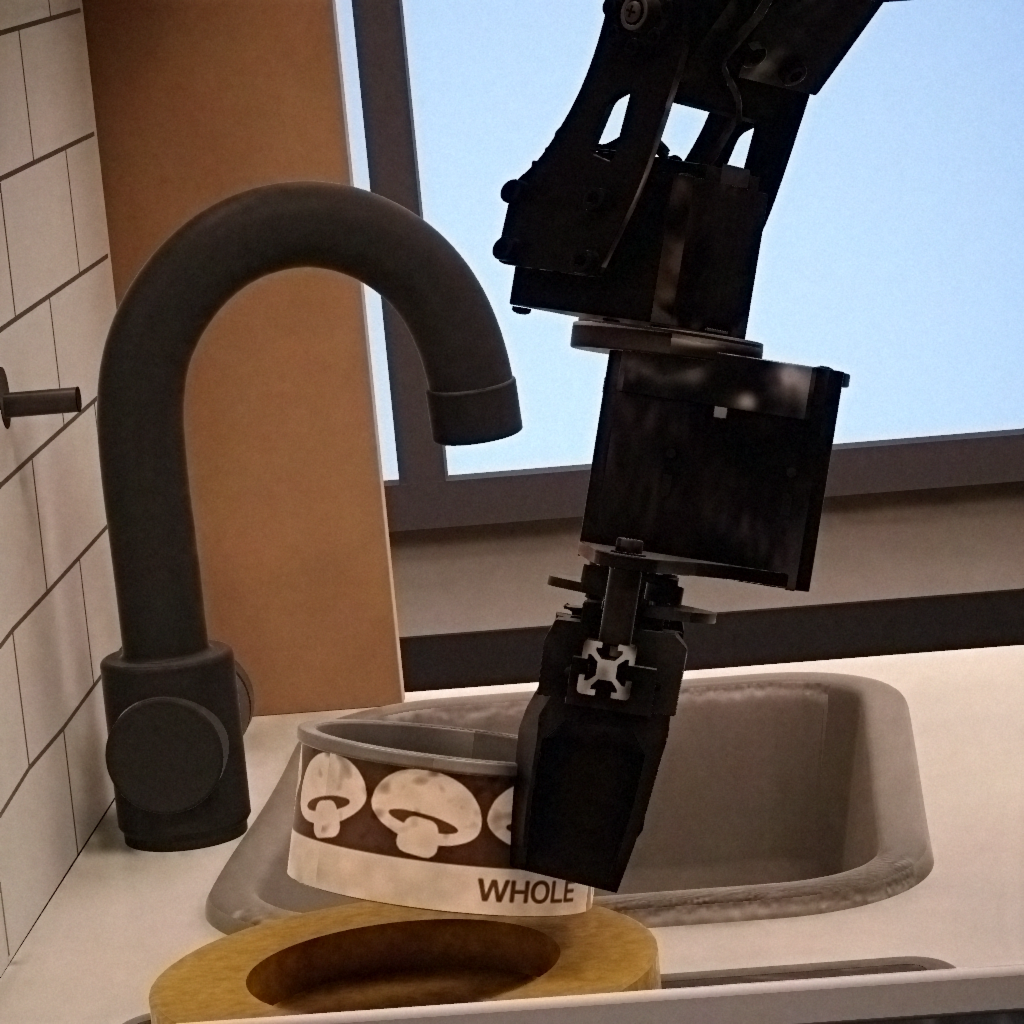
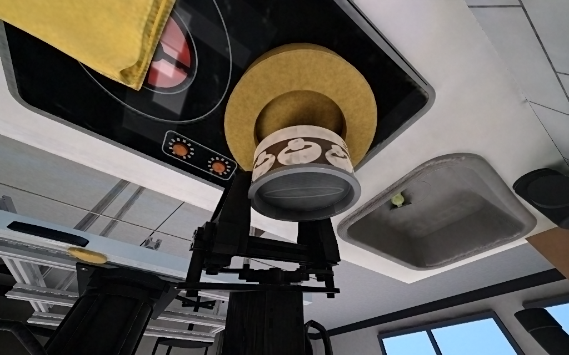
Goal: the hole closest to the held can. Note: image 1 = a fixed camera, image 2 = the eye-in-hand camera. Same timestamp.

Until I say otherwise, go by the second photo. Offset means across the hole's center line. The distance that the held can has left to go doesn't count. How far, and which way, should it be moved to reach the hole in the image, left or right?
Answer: 1 mm right

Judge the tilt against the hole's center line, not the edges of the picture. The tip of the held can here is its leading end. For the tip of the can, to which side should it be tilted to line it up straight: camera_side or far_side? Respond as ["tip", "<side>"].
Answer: ["tip", "far_side"]

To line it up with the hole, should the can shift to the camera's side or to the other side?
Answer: the camera's side

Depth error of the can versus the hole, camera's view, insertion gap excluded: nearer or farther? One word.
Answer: farther
